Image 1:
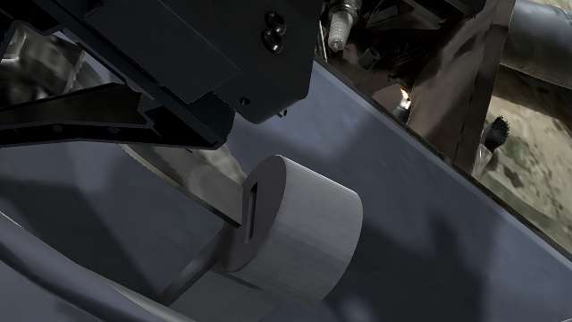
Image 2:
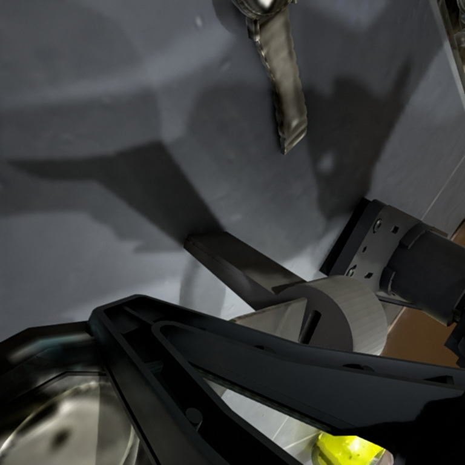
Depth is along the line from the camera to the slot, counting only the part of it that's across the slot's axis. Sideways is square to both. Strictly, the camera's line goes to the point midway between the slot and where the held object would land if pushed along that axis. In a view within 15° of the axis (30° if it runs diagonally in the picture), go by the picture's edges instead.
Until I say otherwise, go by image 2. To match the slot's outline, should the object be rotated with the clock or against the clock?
with
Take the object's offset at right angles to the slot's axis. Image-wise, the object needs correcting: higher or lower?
Lower
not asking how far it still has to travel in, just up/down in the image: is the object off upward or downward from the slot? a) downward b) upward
b
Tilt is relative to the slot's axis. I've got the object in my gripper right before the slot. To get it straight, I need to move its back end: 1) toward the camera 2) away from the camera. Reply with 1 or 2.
2
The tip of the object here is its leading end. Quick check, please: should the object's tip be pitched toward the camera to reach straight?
Yes
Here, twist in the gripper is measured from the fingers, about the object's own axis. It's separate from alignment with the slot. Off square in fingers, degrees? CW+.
-15°
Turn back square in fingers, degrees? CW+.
+15°
